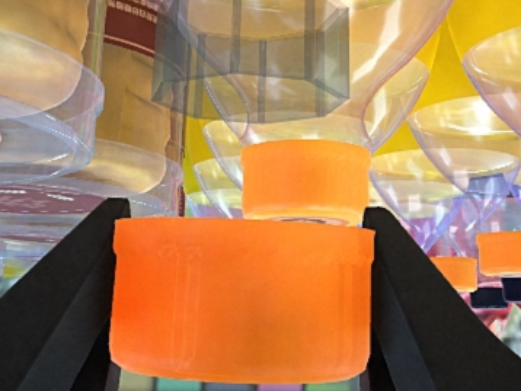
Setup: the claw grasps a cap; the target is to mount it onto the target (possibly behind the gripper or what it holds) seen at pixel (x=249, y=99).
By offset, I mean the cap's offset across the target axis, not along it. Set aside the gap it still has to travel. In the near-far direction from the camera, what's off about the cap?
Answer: It's too near the camera.

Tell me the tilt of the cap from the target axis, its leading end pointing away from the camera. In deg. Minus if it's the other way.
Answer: -4

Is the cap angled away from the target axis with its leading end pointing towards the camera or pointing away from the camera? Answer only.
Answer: Towards
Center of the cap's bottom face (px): [245, 227]
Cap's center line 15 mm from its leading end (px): [239, 359]
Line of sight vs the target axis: 75°
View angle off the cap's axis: 87°
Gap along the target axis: 0.0166 m
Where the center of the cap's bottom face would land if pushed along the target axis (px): [249, 95]
